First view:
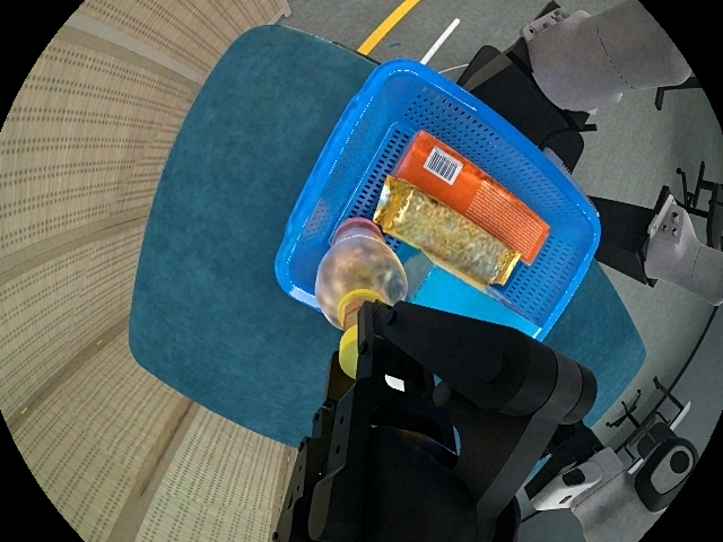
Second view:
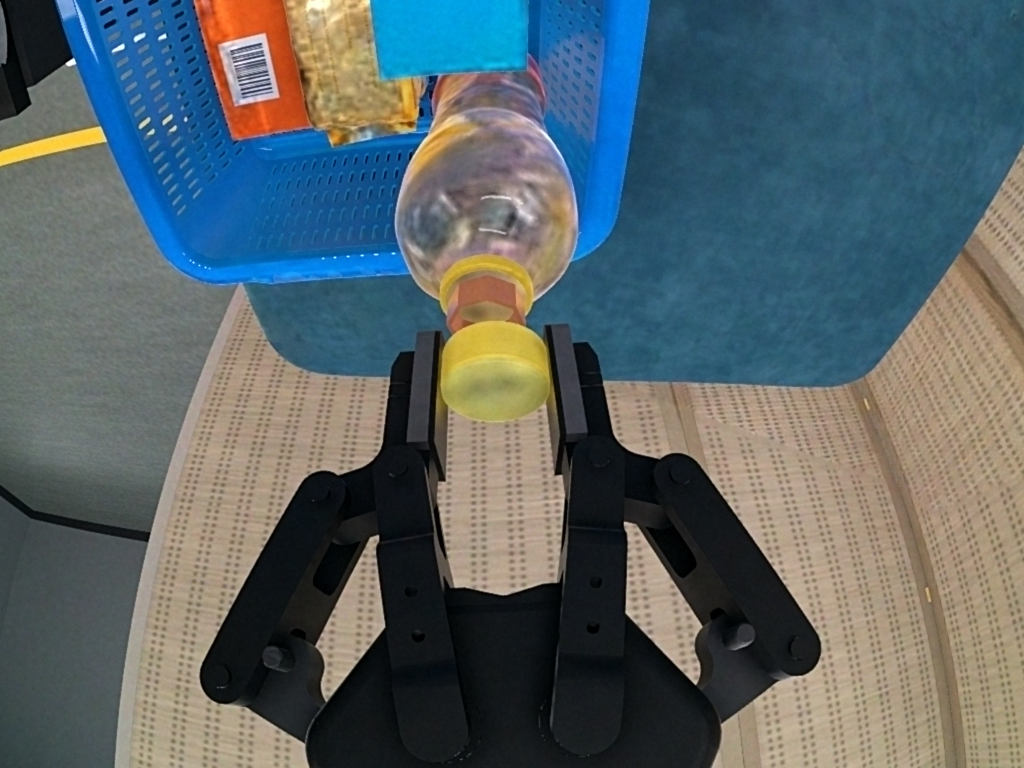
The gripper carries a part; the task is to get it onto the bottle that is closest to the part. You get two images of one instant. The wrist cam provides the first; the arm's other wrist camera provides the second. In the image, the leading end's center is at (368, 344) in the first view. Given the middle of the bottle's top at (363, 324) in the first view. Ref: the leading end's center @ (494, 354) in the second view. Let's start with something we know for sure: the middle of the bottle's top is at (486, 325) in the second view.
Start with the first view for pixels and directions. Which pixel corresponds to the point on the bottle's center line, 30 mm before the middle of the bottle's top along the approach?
(365, 356)

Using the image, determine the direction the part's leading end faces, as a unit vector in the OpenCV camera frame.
[-0.03, -0.34, 0.94]

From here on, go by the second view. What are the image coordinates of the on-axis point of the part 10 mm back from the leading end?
(495, 383)

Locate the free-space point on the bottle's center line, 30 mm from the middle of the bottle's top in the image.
(486, 407)

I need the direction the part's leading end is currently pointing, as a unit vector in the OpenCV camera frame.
[-0.03, -0.80, 0.60]

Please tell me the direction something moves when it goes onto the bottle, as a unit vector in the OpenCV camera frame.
[-0.03, -0.80, 0.60]

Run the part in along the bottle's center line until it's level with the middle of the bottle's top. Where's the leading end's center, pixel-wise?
(494, 317)

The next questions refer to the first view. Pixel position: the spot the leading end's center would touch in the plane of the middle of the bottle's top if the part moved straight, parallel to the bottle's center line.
(366, 330)

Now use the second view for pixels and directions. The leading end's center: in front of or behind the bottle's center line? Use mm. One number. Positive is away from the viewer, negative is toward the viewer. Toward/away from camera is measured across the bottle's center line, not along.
-3.6

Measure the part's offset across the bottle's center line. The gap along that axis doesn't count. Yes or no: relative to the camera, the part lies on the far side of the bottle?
No

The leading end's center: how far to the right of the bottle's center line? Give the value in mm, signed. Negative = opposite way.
2.5

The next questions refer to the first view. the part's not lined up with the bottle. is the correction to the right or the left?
to the left

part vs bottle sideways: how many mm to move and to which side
1.7 mm, left
